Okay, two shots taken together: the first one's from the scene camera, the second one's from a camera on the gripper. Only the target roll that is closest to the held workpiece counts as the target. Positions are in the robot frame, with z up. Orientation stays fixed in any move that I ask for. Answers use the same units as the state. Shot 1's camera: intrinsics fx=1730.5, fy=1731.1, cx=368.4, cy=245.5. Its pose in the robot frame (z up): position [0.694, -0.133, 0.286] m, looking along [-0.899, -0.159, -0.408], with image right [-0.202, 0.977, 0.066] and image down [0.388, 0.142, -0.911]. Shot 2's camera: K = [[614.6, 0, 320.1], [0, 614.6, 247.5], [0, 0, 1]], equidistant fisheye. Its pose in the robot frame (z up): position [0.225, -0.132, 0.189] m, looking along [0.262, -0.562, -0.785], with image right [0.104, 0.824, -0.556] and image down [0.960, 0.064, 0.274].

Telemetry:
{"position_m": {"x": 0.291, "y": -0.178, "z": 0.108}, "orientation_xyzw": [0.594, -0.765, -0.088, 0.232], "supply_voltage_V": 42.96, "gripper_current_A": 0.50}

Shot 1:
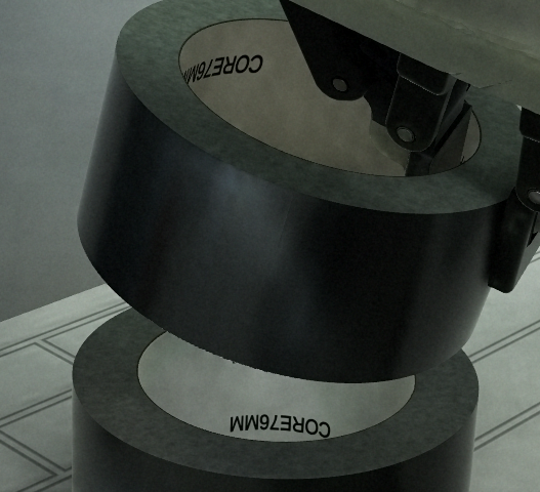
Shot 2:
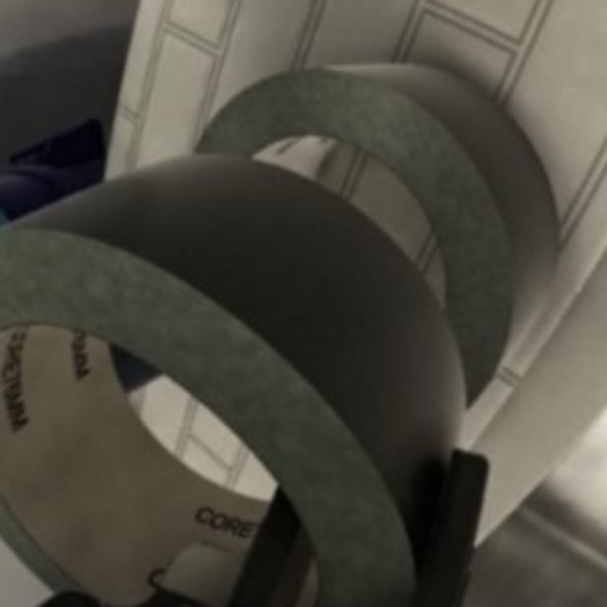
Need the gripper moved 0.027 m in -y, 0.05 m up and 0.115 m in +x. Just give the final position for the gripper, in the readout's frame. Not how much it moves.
{"x": 0.406, "y": -0.205, "z": 0.158}

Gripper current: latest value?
0.50 A

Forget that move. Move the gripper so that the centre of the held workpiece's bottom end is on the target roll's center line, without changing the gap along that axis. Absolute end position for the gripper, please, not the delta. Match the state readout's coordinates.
{"x": 0.277, "y": -0.181, "z": 0.108}
